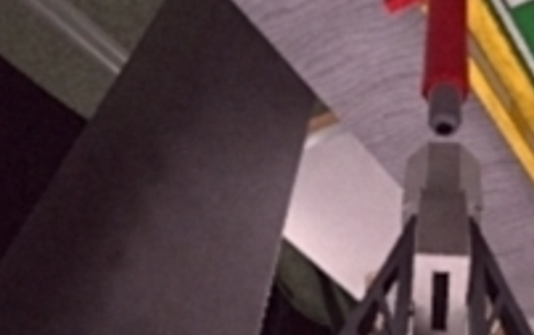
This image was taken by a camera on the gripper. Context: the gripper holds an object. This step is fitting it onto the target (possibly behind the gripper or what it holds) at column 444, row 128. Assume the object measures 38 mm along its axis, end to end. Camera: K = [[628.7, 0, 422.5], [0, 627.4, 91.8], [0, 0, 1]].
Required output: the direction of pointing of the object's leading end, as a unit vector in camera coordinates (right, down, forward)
[0.04, -0.47, 0.88]

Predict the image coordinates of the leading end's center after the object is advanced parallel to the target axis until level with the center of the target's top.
(444, 118)

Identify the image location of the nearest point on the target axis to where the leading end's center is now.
(443, 181)

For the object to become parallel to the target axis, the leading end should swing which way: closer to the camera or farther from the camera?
Closer

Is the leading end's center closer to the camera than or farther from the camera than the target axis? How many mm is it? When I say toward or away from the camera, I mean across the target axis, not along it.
3.5 mm closer

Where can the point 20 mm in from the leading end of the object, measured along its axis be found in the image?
(441, 231)

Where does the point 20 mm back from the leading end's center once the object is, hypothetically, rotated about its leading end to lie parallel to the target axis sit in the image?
(441, 248)

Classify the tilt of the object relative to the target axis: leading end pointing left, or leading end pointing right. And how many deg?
0 degrees

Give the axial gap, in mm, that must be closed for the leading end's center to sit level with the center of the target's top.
16.7 mm

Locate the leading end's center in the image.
(442, 171)
